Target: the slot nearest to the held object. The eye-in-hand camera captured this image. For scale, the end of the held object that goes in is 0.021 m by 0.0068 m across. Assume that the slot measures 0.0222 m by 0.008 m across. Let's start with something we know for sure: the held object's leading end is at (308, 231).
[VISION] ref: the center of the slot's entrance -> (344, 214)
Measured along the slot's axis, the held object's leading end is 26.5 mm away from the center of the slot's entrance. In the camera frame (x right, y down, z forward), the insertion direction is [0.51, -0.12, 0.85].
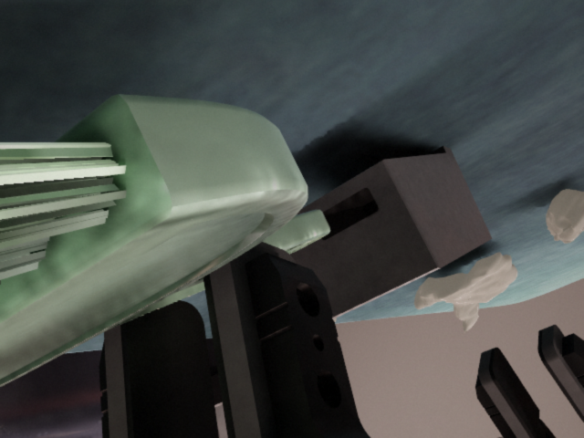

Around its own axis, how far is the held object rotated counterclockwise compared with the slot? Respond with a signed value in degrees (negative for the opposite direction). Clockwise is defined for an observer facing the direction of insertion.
-1
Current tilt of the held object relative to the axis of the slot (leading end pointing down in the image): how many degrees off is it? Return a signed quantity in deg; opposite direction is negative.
-2
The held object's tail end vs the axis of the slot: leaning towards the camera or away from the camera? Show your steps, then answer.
Leading end at (308, 231)
50 mm back along its center line: (202, 268)
If it were straight, that would be at (190, 263)
The difference has a component of 10.2 px towards the camera
At about 3.72 px/mm, that's 10.2 / 3.72 = 2.7 mm
Its tail end leans asin(2.7 / 50) = 3° that way, so its leading end points away from the camera
=> towards
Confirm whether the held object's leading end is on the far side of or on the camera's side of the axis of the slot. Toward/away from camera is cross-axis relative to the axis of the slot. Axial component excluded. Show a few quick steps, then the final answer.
Leading end at (308, 231), slot at (344, 214)
Gap along the axis ≈ 26.5 mm
Pushed straight in, it lands at (350, 219)
Its miss has a component of 4.2 px towards the camera
Scale that way ≈ 2.91 px/mm
Offset = 4.2 / 2.91 = 1.4 mm
=> camera's side
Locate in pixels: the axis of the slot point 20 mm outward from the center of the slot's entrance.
(313, 222)
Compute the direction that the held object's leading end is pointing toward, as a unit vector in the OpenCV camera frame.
[0.46, -0.14, 0.88]
